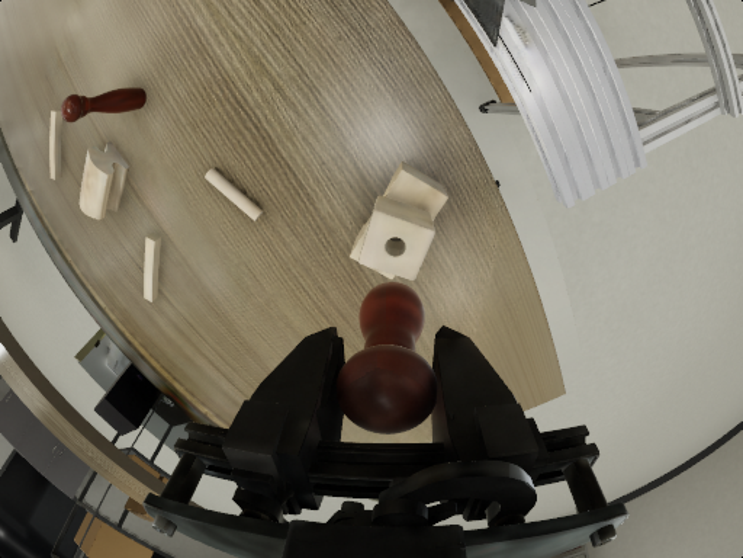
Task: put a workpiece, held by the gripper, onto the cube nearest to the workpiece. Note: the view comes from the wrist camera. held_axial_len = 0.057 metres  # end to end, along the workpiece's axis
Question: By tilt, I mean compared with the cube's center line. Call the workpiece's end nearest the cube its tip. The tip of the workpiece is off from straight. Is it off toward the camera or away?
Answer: away
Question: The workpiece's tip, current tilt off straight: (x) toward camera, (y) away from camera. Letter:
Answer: y
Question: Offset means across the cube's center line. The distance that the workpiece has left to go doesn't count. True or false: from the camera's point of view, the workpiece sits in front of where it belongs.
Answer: False
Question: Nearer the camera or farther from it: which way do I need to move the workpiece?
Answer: Nearer the camera.
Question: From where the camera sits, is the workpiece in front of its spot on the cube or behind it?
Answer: behind
